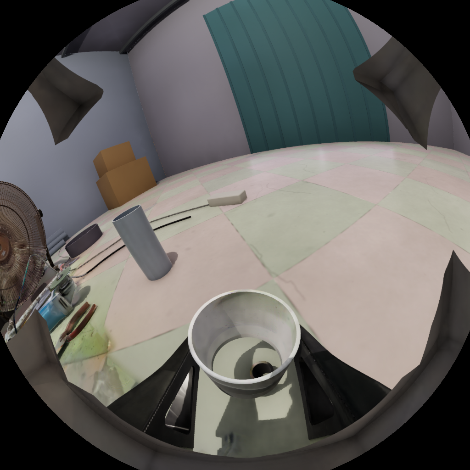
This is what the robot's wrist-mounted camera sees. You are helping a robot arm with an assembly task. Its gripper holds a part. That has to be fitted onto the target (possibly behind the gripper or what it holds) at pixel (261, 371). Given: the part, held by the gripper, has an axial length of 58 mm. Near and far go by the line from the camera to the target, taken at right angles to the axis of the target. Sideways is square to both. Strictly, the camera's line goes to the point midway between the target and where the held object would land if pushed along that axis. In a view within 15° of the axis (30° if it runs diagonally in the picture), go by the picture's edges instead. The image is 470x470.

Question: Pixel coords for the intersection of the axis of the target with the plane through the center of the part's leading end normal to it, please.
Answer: (259,368)
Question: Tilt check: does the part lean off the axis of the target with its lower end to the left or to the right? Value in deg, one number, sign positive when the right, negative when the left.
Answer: -10
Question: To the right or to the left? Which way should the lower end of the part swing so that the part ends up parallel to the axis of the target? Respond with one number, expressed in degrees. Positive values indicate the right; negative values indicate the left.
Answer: 10
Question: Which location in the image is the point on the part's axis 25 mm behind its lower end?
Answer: (245,354)
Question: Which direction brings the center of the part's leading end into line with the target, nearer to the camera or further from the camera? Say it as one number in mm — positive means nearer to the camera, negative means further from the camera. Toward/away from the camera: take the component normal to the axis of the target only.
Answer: 8.4
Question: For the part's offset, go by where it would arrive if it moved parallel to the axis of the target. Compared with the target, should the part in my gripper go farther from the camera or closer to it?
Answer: It should go closer to the camera.
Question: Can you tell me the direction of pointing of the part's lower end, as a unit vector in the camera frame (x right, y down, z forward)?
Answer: [0.08, 0.87, 0.49]
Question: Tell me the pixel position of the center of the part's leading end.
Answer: (246,365)
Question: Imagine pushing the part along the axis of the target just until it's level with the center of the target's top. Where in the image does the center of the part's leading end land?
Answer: (249,367)
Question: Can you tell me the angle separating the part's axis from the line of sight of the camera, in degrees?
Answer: 18
